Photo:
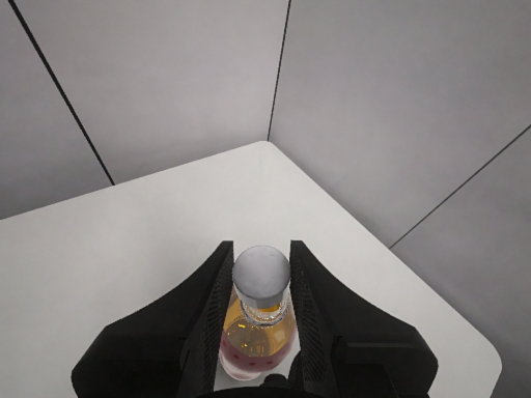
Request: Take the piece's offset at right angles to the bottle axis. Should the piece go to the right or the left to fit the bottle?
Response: It should go to the right.
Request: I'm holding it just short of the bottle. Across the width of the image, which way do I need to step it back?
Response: To the right.
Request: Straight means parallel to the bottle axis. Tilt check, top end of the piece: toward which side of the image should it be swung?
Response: Right
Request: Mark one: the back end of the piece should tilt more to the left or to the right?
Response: right
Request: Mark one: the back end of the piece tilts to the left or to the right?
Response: left
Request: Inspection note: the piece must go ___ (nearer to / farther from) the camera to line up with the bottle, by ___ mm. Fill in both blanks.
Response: Nearer to, 2 mm
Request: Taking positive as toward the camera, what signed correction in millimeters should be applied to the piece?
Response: +2 mm
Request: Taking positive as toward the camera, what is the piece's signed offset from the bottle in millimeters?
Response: -2 mm
